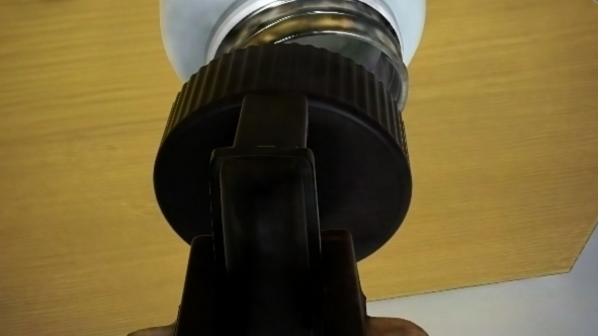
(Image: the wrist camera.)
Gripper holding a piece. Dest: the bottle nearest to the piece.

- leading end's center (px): (286, 142)
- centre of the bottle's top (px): (315, 106)
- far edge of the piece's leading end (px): (301, 221)
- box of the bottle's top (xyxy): [217, 30, 407, 168]
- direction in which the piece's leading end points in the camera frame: [0.02, -0.66, 0.75]
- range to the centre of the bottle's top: 19.6 cm
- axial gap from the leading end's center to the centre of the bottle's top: 13.7 mm
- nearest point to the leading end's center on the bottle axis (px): (322, 140)
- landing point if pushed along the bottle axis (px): (280, 108)
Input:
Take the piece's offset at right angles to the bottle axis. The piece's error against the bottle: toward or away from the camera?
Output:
Toward
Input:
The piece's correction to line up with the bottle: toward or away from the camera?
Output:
Away
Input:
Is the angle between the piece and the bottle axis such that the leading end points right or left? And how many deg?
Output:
right, 9°
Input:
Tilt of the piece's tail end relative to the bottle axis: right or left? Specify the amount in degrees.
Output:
left, 9°
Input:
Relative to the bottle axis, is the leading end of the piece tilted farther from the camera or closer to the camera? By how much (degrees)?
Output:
farther, 9°
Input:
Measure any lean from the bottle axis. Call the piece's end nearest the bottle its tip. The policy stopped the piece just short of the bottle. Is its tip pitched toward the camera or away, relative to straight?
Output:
Its tip is pitched away from the camera.
